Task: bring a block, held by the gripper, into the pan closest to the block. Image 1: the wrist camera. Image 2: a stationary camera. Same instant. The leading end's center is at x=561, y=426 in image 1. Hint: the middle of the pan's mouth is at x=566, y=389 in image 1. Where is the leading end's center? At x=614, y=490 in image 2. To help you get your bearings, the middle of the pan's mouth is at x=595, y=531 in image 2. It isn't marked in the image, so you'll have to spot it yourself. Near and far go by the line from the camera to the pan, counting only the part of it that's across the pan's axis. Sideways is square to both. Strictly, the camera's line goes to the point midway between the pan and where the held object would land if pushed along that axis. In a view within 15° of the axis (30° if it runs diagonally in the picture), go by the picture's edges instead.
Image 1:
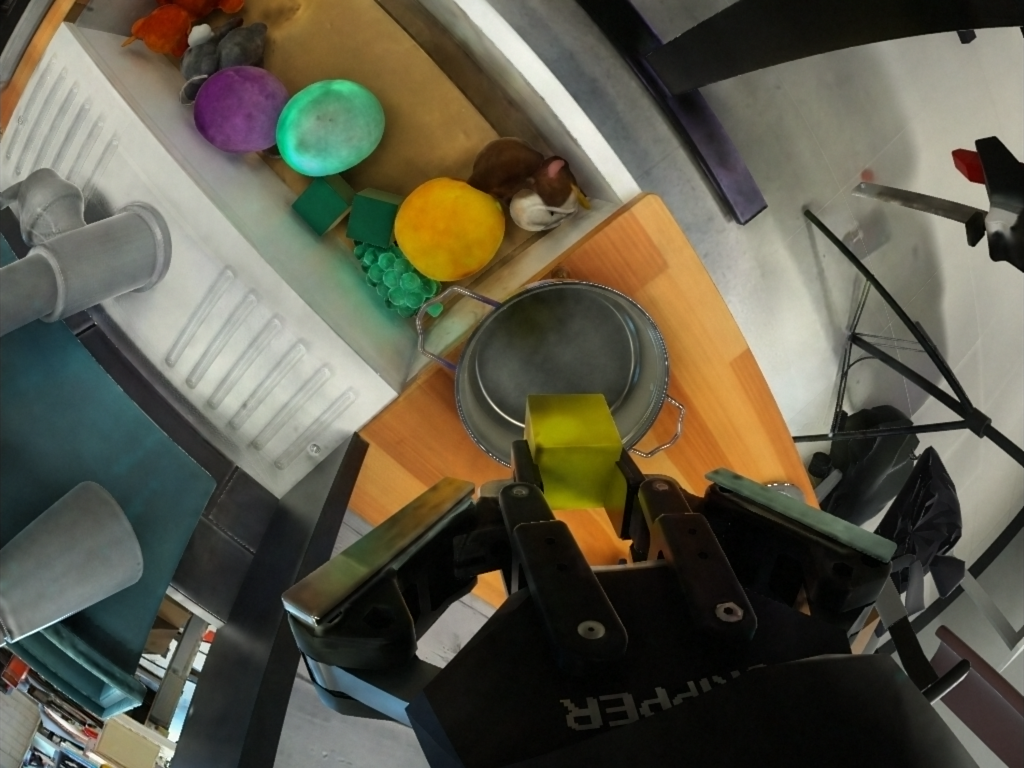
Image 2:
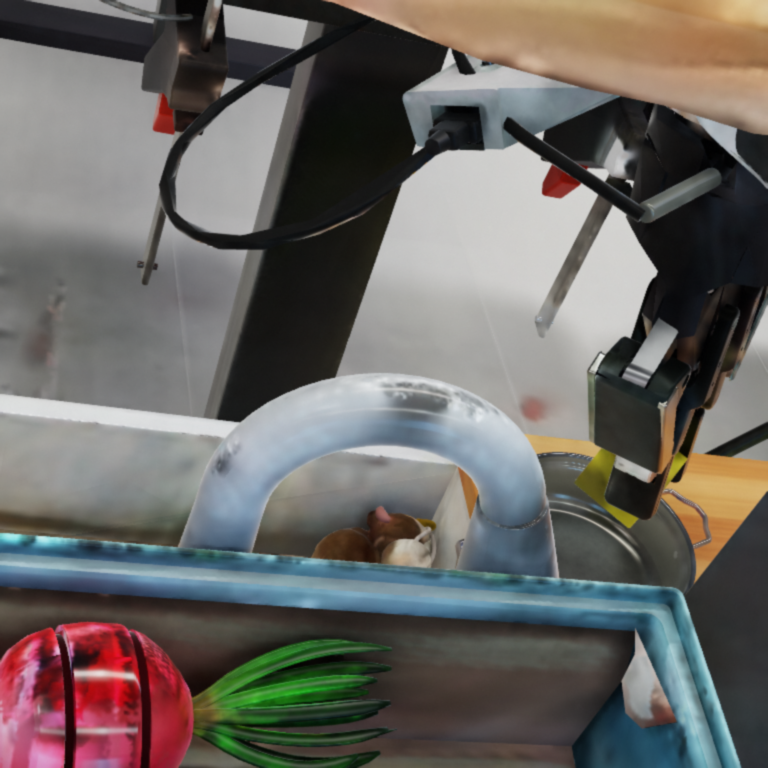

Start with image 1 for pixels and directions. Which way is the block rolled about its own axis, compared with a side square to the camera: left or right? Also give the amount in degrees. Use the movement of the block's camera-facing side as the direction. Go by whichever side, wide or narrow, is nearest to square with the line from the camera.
Right, 17 degrees
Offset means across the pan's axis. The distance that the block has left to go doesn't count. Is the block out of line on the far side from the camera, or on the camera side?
On the camera side, 4.5 mm.
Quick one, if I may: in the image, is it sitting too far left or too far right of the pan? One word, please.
left
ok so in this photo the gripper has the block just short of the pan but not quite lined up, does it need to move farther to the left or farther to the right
farther to the right
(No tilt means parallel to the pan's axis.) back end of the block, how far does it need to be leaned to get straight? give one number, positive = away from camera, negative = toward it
-7°
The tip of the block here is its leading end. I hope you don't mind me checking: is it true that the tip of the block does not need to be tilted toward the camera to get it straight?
Yes
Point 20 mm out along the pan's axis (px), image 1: x=574, y=411
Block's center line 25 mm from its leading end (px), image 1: x=572, y=472
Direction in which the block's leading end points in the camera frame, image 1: [-0.07, -0.55, 0.83]
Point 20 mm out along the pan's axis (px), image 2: x=612, y=503
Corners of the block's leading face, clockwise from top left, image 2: x=599, y=452, x=654, y=496, x=628, y=529, x=572, y=483
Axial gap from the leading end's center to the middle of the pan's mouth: 33.8 mm
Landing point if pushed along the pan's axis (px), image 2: x=584, y=539
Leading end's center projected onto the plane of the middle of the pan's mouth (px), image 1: x=548, y=386
